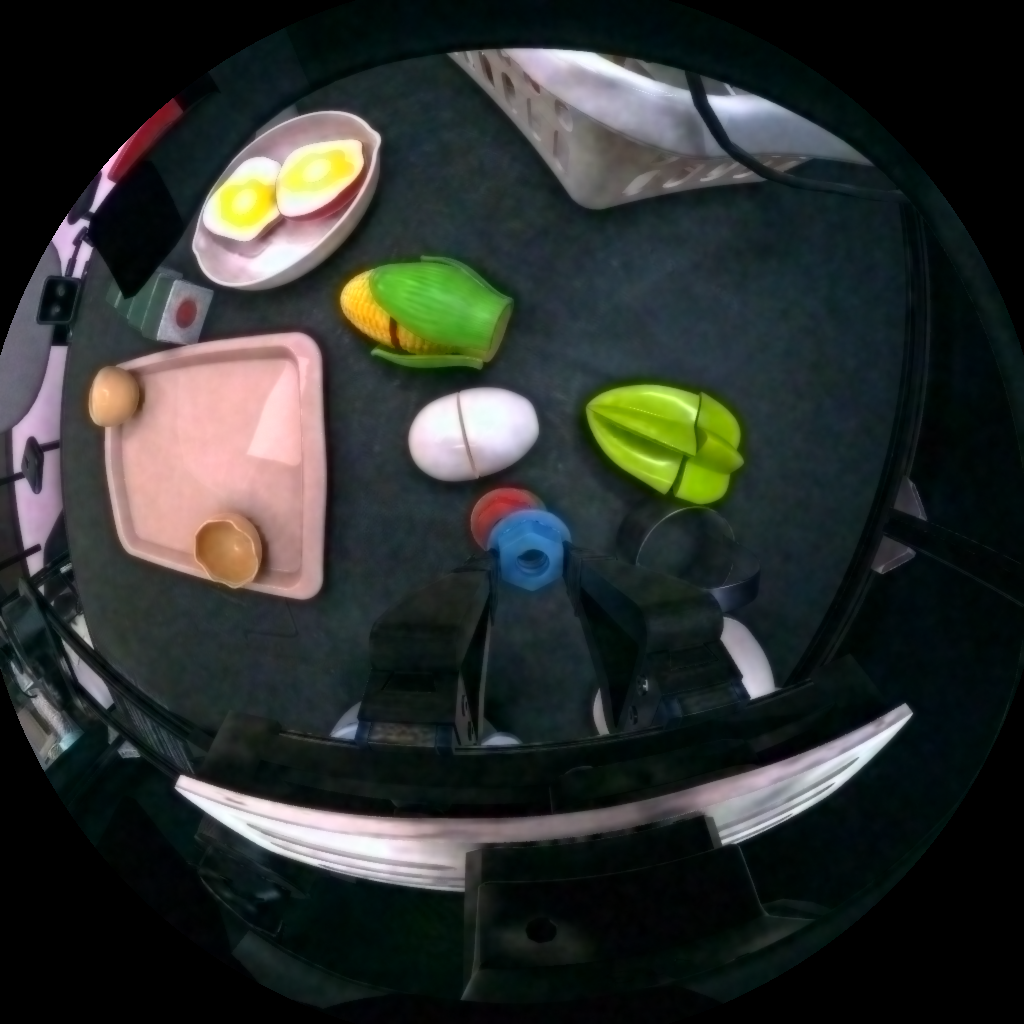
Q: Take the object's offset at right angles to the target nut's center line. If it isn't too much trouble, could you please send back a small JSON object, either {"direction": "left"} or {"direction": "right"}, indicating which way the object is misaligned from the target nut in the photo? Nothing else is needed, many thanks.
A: {"direction": "right"}
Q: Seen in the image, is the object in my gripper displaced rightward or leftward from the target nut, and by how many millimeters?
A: Rightward, 8.6 mm
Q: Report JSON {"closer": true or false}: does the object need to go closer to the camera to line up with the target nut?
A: {"closer": true}
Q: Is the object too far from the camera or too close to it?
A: Too far from the camera, by 2.5 mm.
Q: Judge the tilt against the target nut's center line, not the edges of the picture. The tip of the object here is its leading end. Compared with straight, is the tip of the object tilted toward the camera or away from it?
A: The tip is tilted 11° toward the camera.
